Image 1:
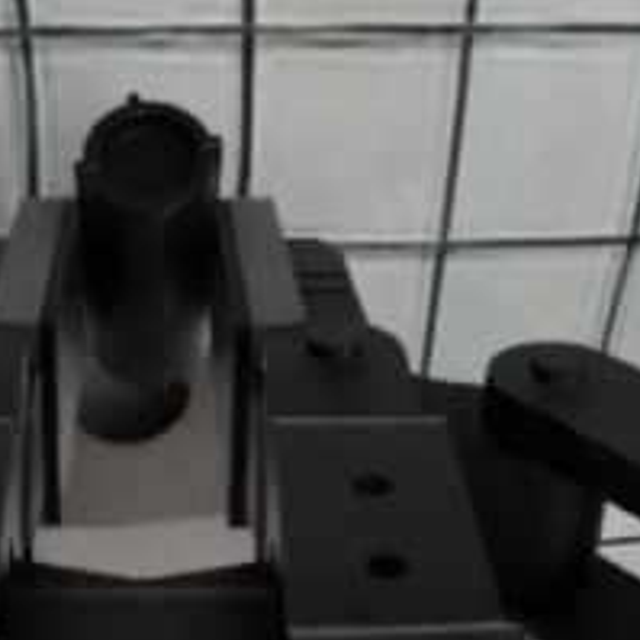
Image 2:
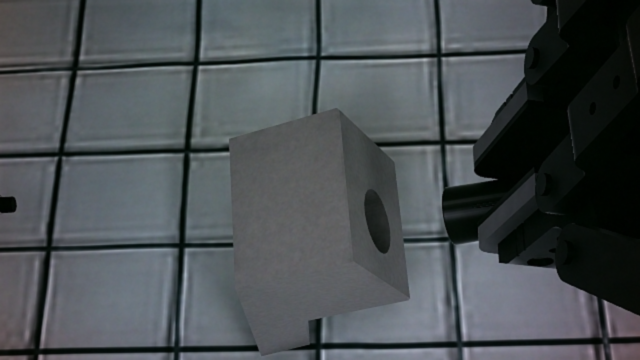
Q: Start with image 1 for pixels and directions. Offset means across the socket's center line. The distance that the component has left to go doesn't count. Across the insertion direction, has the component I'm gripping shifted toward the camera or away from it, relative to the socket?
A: It has shifted toward the camera.
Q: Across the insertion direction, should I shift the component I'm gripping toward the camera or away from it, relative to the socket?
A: I should shift it away from the camera.
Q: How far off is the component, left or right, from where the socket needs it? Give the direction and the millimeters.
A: 4.2 mm right
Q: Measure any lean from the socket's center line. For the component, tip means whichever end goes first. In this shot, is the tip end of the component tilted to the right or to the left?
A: It's tilted to the left.
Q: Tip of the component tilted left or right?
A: Left
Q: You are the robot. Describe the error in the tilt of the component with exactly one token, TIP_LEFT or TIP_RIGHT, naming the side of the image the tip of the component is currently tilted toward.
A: TIP_LEFT
